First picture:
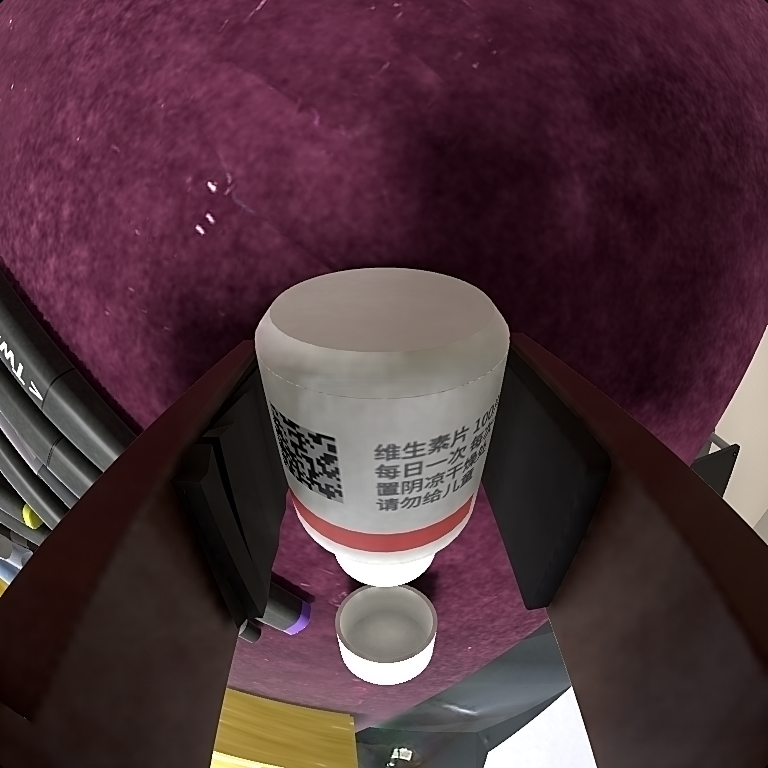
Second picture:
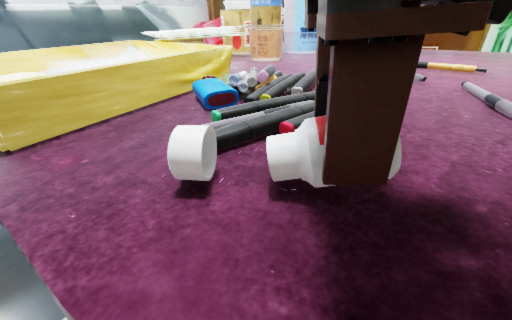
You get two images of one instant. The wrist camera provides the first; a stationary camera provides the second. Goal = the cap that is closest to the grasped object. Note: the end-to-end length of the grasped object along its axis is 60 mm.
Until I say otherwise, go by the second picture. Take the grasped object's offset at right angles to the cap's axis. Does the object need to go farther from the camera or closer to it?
Closer to the camera, by 0.7 mm.
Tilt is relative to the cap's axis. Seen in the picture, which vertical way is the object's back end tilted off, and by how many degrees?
Up, 11°
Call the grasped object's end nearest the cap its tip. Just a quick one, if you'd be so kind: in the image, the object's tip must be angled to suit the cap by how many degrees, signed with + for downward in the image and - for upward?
-11°
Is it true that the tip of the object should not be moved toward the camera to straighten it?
No
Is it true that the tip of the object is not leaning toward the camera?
Yes
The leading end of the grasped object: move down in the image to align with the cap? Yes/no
no
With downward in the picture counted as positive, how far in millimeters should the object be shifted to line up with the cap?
-1.5 mm
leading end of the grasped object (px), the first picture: x=385, y=541
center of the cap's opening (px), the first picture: x=386, y=619
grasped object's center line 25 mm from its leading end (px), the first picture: x=384, y=472
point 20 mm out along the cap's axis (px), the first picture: x=385, y=581
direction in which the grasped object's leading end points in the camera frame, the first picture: [0.01, 0.83, 0.56]
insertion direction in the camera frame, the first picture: [0.02, 0.93, 0.37]
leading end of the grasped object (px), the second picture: x=271, y=158
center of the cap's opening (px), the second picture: x=209, y=153
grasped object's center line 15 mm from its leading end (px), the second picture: x=298, y=154
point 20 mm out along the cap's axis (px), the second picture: x=245, y=154
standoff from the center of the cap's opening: 33.9 mm
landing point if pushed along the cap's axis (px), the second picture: x=210, y=156
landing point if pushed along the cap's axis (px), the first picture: x=386, y=615
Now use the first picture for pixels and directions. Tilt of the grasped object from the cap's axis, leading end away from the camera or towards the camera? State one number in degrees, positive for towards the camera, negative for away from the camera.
-12
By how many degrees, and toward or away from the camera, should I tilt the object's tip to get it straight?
12 degrees, toward the camera.
